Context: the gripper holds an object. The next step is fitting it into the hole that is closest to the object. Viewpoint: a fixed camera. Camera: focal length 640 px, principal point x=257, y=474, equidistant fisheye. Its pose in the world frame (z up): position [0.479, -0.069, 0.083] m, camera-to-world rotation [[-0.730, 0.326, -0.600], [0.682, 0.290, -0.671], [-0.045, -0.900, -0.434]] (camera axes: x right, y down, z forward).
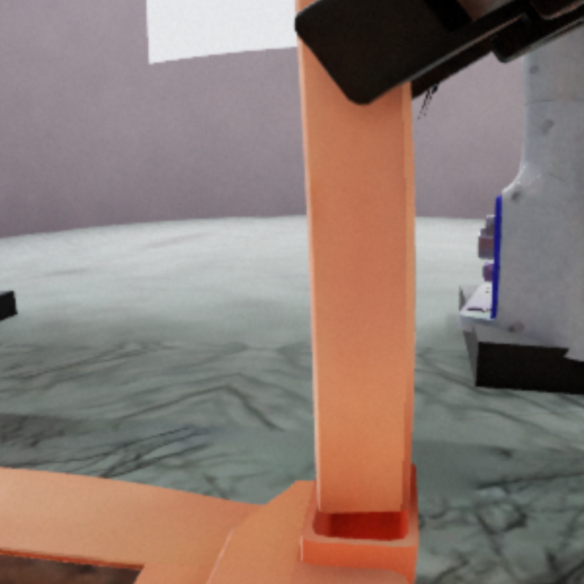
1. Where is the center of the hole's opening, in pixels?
x=364, y=496
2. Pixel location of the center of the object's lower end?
x=357, y=475
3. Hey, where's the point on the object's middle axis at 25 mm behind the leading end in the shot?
x=358, y=374
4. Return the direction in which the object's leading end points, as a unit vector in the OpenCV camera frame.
[0.06, 0.90, 0.43]
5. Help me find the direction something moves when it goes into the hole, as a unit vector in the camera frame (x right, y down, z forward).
[0.04, 0.90, 0.43]
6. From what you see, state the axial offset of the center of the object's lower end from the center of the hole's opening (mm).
0.2
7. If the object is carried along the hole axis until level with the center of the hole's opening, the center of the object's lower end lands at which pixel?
x=357, y=476
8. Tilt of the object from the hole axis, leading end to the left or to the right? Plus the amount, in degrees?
1 degree right
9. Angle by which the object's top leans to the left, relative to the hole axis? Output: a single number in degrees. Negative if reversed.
1
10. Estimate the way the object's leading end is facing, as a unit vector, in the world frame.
[-0.01, 0.01, -1.00]
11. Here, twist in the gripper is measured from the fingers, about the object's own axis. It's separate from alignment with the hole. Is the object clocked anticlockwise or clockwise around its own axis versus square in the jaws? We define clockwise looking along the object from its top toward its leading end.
anticlockwise
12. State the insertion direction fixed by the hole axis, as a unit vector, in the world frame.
[0.00, 0.00, -1.00]
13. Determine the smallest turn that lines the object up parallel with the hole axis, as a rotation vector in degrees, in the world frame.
[-1, 0, 0]
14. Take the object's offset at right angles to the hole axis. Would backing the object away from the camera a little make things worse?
Yes
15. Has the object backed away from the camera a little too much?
Yes
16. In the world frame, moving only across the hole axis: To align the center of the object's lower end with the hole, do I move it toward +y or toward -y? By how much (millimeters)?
7.6 mm +y
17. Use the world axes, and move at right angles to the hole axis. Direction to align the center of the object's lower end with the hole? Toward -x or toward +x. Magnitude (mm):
7.2 mm +x
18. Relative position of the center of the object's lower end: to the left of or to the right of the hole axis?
left
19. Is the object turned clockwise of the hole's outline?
No.
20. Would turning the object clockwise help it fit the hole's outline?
Yes.
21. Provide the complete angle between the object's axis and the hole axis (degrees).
1
